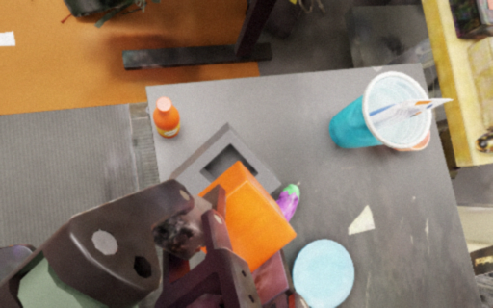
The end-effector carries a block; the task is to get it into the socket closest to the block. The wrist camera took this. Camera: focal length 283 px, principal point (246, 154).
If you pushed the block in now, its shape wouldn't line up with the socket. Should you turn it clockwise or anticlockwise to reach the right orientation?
Turn it anticlockwise.
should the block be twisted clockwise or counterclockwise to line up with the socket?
counterclockwise
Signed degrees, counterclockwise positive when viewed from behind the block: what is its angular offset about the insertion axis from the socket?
-2.2
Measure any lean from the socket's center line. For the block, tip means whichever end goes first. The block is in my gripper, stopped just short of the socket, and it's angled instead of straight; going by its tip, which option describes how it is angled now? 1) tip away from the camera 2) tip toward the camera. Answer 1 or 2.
1
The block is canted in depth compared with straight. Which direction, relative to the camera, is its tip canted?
Away from the camera
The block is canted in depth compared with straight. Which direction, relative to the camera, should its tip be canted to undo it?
Toward the camera
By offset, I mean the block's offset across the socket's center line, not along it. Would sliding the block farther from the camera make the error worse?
No
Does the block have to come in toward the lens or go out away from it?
out
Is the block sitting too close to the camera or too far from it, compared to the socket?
Too close
